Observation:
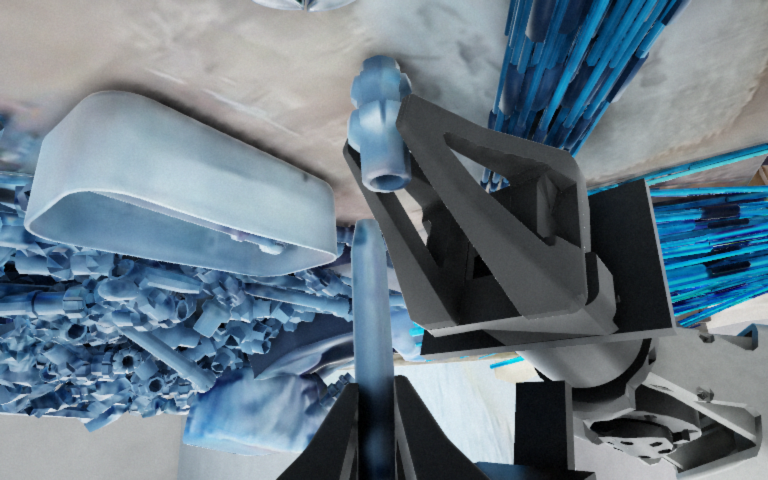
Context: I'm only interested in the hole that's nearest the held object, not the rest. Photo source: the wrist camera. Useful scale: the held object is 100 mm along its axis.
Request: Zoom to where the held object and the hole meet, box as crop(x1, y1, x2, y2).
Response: crop(250, 120, 480, 350)
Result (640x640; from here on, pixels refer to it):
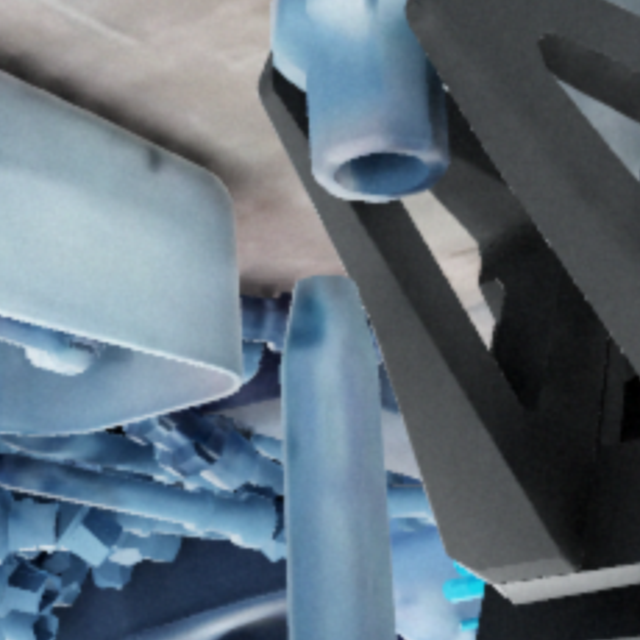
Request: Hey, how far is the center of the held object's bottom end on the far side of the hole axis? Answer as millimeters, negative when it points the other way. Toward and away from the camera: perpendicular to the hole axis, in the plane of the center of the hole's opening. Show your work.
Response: Leading end at (324, 285), hole at (381, 173)
Gap along the axis ≈ 11.7 mm
Pushed straight in, it lands at (318, 188)
Its miss has a component of 10.0 px to the far side
Scale that way ≈ 3.95 px/mm
Offset = 10.0 / 3.95 = 2.5 mm
=> 2.5
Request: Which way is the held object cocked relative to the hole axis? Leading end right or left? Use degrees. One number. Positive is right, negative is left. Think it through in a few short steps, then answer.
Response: Leading end at (324, 285)
30 mm back along its center line: (339, 563)
If it were straight, that would be at (341, 564)
The difference has a component of 1.7 px left
At about 9.94 px/mm, that's 1.7 / 9.94 = 0.2 mm
Its tail end leans asin(0.2 / 30) = 0° that way
=> 0
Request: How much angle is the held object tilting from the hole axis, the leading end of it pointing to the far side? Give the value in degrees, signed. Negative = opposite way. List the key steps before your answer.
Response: If it were straight, the held object would be seen about 69° from end-on
It's seen about 69° from end-on
Its tail end leans 69 - 69 = 0°
=> 0
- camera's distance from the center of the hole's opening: 12.9 cm
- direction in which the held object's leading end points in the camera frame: [-0.06, -0.94, 0.32]
